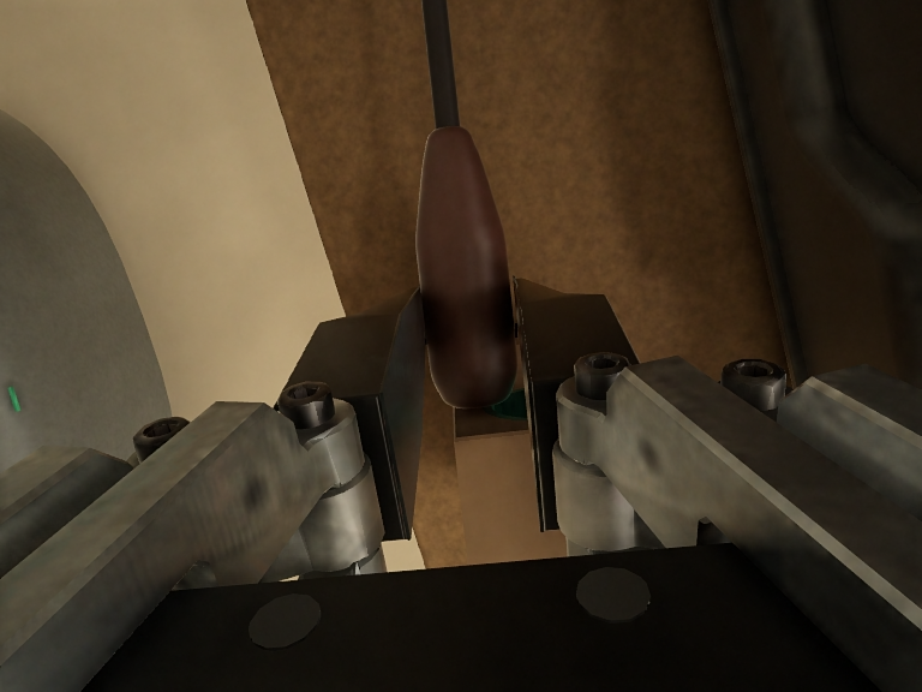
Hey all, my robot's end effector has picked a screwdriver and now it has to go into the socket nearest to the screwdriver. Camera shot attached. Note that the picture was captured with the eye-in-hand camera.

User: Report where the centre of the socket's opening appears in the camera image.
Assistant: (548, 401)

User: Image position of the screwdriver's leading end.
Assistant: (477, 403)

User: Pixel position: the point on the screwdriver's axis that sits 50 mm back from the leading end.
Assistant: (449, 139)

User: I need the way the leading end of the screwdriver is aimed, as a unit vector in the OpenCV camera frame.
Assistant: [0.11, 0.99, 0.12]

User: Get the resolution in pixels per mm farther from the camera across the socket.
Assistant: 1.4

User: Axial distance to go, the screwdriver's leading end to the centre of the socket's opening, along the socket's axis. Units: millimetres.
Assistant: 0.5 mm

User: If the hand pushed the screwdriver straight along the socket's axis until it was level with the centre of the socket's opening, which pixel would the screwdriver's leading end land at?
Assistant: (478, 405)

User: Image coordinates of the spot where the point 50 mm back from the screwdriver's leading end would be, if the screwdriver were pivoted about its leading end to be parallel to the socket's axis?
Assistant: (449, 137)

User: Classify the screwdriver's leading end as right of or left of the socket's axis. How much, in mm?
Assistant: Left, 13.5 mm

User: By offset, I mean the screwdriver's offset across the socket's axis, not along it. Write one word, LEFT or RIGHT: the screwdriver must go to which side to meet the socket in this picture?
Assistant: RIGHT

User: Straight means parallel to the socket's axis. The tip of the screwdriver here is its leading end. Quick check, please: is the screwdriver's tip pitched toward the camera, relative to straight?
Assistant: Yes

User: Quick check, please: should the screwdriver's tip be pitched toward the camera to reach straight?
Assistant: No

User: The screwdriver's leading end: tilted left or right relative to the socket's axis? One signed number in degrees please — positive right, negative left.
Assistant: 0.3

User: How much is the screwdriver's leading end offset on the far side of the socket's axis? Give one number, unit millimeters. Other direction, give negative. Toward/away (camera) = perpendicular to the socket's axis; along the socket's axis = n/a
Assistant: 1.0
